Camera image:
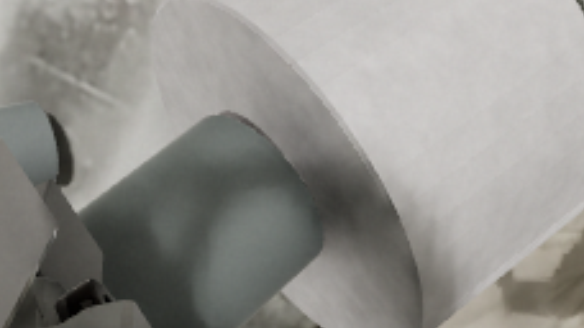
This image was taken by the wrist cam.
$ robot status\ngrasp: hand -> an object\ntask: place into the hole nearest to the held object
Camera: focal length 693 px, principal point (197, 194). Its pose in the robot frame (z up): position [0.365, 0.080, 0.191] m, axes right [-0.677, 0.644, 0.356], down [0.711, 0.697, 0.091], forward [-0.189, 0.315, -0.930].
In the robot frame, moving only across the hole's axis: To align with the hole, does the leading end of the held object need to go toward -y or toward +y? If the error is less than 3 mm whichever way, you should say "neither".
+y
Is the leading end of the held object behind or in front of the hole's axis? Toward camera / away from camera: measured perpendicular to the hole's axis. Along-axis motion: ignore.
In front
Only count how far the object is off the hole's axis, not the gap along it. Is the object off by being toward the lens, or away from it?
Toward the lens, 14 mm.
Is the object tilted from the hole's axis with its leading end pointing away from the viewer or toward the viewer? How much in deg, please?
Away, 6°
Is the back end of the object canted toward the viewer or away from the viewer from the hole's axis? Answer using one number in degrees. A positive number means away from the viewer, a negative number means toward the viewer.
-6
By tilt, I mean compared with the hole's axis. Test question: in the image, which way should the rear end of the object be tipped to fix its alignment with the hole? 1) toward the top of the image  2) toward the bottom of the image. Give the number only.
1
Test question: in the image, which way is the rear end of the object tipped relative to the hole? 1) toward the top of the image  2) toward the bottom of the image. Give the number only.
2
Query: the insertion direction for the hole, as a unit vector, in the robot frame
[-0.97, 0.23, 0.00]
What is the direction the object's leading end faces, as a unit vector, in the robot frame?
[-0.97, 0.18, -0.14]
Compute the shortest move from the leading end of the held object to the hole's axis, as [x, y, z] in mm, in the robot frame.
[1.1, 4.7, -13.6]
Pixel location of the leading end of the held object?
(256, 189)
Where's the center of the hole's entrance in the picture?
(265, 185)
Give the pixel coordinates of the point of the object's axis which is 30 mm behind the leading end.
(132, 292)
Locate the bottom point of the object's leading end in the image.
(312, 259)
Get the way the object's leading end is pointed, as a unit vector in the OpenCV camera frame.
[0.73, -0.58, 0.37]
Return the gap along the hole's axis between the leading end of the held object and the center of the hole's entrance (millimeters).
7 mm
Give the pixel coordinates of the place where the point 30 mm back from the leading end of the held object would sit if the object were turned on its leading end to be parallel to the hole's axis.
(119, 280)
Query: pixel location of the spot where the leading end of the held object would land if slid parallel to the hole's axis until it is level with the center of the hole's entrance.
(286, 169)
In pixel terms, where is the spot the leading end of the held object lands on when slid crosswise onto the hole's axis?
(238, 204)
